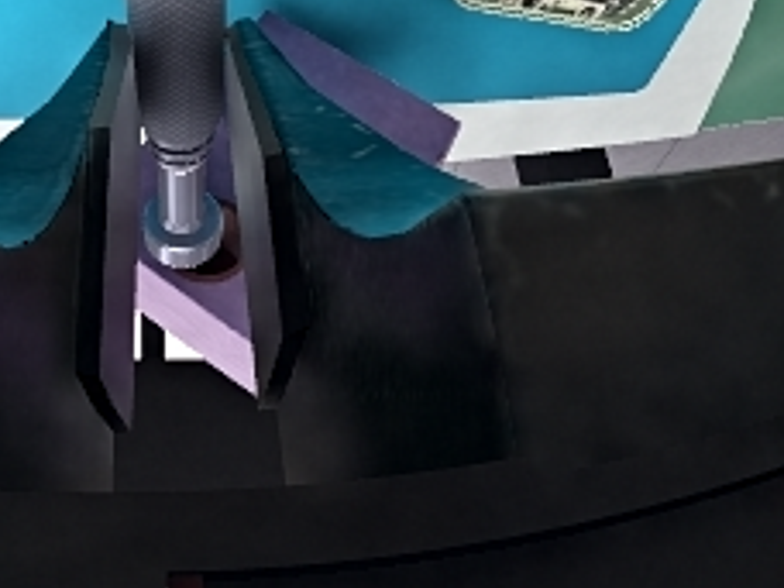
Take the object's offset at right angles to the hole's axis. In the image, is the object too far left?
Yes
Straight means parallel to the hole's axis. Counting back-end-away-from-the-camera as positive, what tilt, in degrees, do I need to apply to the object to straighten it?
-7 degrees
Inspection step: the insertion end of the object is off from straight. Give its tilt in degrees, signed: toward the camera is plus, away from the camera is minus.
7°
